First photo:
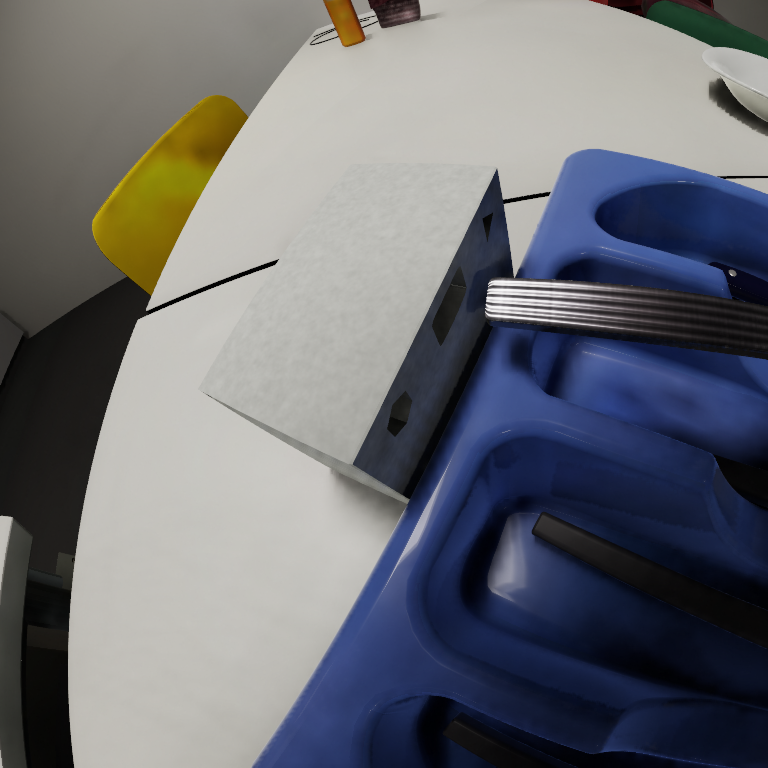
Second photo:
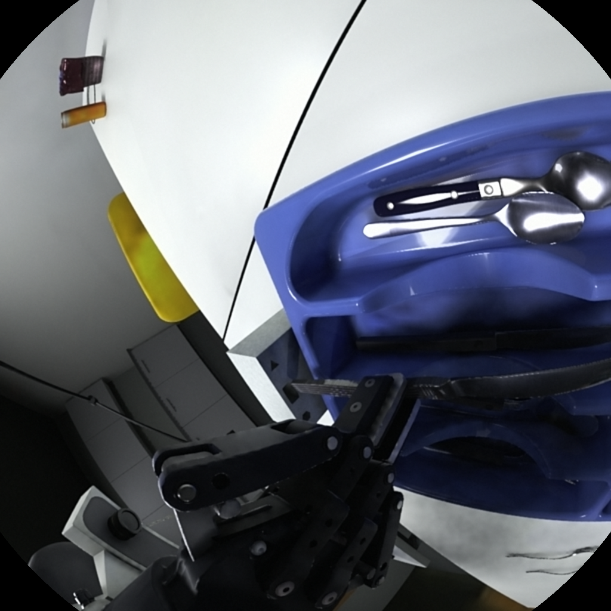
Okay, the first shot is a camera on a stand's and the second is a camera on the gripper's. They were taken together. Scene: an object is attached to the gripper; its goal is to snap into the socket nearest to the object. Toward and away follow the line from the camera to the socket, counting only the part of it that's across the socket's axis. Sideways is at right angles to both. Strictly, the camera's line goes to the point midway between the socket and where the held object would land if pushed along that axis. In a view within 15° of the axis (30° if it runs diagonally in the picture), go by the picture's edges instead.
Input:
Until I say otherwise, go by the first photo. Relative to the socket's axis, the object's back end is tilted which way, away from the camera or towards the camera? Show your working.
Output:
If it were straight, the object would be seen about 73° from end-on
It's seen about 78° from end-on
Its back end leans 78 - 73 = 5° away from the camera, so its leading end points towards the camera
Final answer: away
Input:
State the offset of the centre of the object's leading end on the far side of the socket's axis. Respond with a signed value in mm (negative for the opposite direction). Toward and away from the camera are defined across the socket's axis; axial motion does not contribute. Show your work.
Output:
The first photo: leading end at (488, 301), socket at (450, 306)
The second photo: leading end at (296, 385), socket at (291, 392)
Let g be the gap along the axis, d the offset away from the first photo's camera, and s the offset downward in the first photo
s ≈ -3.0 mm
In the first photo it looks 8.7 mm out along the axis: 0.93 g + 0.37 d + 0.01 s = 8.7
In the second photo it looks -6.4 mm across the axis (down is positive): -1.0 d + 0.02 s = -6.4
Solving: g = 6.9 mm, d = 6.3 mm
Final answer: 6.3
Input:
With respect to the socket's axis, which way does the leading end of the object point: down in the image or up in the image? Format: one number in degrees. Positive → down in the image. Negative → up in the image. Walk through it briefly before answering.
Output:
Leading end at (488, 301)
50 mm back along its center line: (690, 321)
If it were straight, that would be at (689, 354)
The difference has a component of 32.8 px up in the image
At about 4.38 px/mm, that's 32.8 / 4.38 = 7.5 mm
Its back end leans asin(7.5 / 50) = 9° that way, so its leading end points down in the image
Final answer: 9
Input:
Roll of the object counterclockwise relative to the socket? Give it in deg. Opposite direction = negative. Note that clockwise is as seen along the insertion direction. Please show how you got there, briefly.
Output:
Across its leading end, its midline runs from (484, 323) to (490, 280)
Matched to the socket, that would run from (484, 320) to (491, 283)
So it's rolled about 10° counterclockwise
Final answer: 10
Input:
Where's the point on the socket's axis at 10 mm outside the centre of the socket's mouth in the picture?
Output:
(490, 314)
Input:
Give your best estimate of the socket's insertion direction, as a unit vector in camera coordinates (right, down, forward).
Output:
[-0.84, -0.27, 0.47]
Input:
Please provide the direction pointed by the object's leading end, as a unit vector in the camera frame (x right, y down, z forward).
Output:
[-0.89, -0.11, 0.43]
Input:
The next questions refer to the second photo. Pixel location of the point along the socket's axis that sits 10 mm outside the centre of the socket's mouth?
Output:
(299, 395)
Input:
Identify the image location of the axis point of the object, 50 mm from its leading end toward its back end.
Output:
(340, 388)
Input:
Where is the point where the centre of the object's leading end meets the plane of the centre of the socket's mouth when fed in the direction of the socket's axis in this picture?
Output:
(290, 384)
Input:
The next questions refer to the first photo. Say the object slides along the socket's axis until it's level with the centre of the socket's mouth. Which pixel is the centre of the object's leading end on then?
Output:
(462, 295)
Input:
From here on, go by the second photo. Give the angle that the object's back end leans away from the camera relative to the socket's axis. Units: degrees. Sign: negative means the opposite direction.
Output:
-8
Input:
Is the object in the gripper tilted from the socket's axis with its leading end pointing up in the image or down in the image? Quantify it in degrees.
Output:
down, 5 degrees
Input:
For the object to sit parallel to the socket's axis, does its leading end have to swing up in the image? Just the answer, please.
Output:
yes
